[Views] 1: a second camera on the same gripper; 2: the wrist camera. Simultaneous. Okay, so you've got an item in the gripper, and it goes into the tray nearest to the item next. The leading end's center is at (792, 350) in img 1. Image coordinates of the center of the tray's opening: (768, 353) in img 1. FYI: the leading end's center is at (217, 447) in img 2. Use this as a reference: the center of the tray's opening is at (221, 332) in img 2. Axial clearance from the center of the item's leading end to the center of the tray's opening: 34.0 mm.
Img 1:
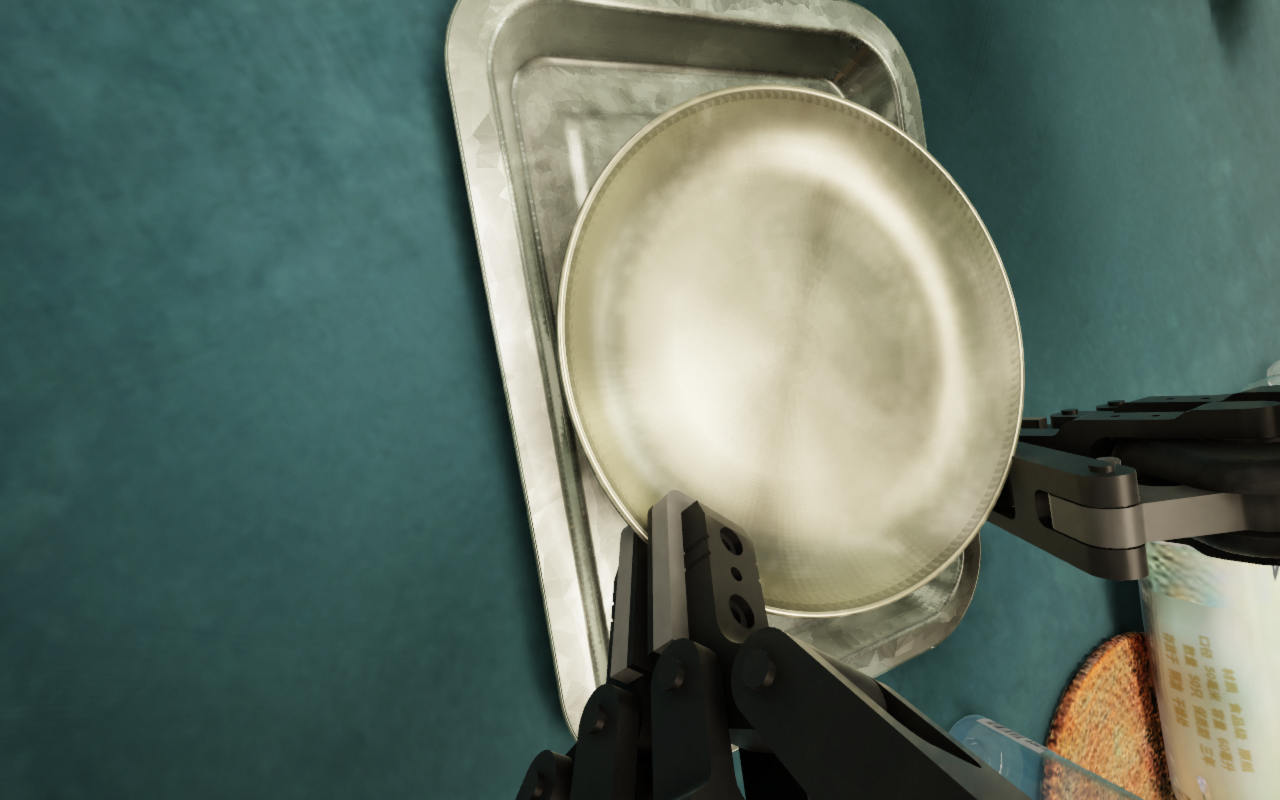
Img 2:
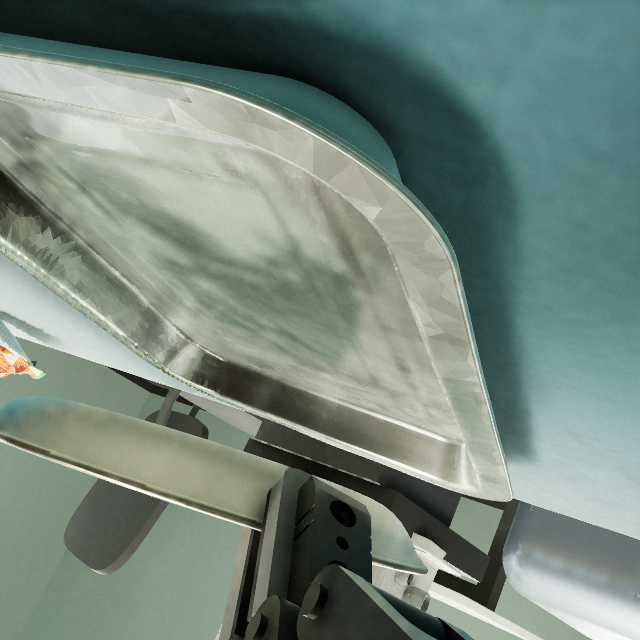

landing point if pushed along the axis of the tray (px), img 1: (725, 361)
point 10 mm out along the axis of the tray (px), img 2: (207, 359)
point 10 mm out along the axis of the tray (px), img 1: (786, 350)
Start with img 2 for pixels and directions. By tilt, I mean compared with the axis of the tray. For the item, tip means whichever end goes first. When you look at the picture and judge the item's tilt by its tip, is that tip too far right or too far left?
The tip is too far left.
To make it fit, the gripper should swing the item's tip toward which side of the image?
Right
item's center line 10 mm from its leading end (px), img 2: (206, 480)
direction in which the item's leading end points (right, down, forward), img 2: [0.29, -0.93, 0.24]
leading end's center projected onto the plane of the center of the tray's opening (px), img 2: (266, 348)
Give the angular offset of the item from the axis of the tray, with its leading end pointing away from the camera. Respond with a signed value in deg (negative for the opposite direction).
-2
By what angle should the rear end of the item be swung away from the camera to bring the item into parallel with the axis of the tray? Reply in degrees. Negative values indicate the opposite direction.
-2
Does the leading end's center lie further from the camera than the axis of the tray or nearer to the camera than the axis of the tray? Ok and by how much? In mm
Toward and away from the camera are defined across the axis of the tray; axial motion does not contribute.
8.9 mm nearer
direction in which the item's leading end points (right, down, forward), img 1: [-0.30, 0.11, 0.95]
